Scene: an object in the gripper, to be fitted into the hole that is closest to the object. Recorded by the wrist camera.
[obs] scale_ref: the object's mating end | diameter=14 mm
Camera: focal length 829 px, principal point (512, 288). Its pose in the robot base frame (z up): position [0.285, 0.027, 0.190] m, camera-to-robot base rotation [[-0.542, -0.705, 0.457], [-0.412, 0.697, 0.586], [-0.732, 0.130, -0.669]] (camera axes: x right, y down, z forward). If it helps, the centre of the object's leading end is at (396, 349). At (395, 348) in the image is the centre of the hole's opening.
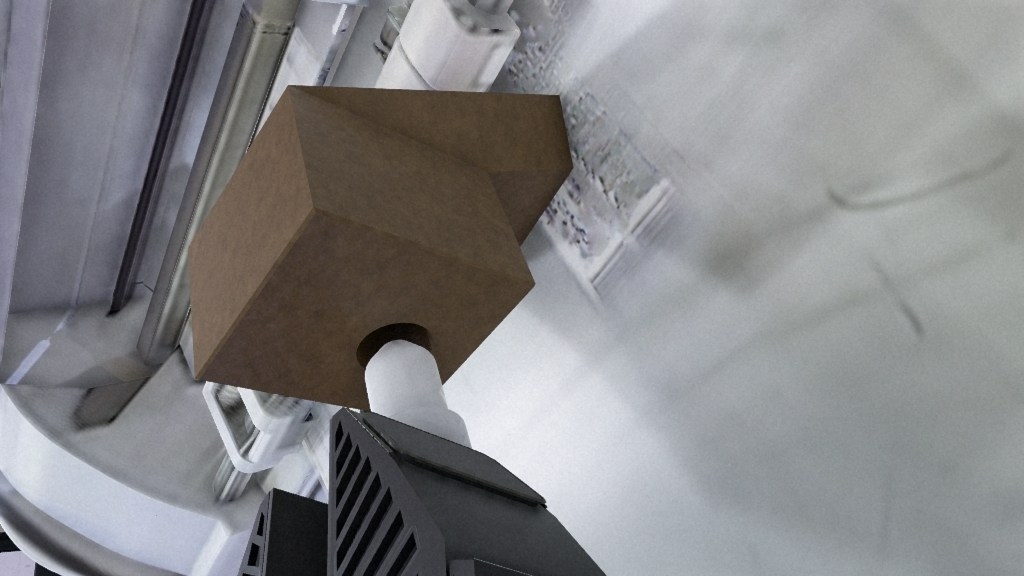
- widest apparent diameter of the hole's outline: 79 px
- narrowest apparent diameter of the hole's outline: 48 px
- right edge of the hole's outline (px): (433, 338)
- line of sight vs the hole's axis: 51°

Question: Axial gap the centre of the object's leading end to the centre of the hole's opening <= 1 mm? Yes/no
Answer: no
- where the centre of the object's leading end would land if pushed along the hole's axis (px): (390, 329)

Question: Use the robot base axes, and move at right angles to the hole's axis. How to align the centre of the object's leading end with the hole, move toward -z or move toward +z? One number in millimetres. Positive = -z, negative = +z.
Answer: 2.9

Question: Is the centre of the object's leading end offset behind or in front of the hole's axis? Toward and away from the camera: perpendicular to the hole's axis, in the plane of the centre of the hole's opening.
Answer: in front

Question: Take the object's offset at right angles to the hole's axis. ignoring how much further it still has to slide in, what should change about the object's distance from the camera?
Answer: make it farther

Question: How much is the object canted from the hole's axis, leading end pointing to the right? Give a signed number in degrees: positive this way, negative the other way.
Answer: 1

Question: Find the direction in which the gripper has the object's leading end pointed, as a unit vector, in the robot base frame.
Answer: [0.94, 0.01, -0.34]

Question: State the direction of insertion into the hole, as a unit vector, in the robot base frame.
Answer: [0.95, 0.00, -0.31]

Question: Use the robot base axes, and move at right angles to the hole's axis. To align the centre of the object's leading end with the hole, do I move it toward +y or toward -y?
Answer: +y
